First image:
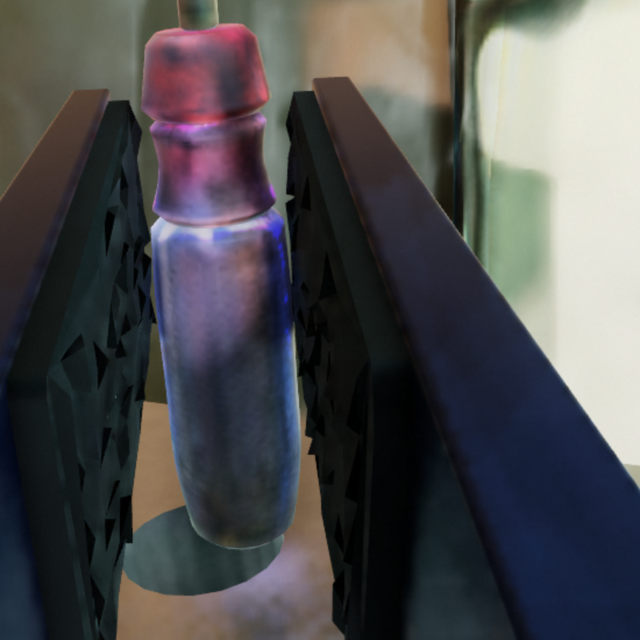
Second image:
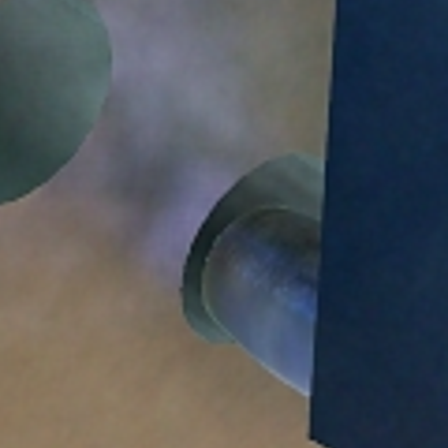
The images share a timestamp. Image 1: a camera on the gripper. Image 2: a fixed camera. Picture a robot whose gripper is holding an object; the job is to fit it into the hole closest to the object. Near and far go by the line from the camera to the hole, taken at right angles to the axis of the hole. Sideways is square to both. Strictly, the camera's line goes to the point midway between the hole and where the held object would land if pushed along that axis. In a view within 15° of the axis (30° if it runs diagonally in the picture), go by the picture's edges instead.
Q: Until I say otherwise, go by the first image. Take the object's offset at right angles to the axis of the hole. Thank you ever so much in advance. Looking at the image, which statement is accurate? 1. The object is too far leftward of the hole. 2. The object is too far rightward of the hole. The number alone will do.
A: 2
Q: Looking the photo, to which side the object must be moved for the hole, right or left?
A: Left
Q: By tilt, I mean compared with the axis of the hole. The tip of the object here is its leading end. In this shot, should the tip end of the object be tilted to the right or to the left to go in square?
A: It should be tilted to the right.
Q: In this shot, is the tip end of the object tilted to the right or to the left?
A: It's tilted to the left.
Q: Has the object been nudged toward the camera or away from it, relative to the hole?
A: Toward it
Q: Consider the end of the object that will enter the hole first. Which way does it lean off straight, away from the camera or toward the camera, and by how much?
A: Away from the camera, 5°
